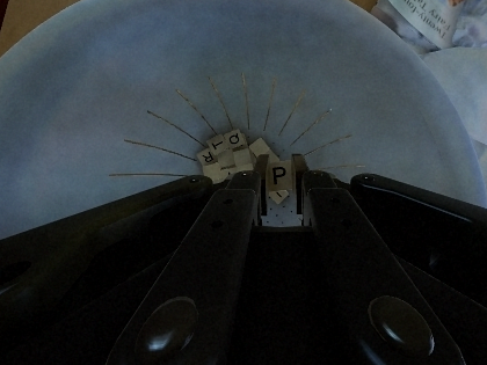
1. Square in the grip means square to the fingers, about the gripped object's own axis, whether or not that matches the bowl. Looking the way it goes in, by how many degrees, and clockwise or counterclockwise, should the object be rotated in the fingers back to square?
It should be rotated 8° clockwise back to square.
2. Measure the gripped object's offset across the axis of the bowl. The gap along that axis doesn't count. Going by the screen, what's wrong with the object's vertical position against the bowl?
It's high
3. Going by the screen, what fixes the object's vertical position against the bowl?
Bring it lower
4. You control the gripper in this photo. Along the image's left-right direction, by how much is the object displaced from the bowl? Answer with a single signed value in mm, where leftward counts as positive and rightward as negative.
-25.8 mm
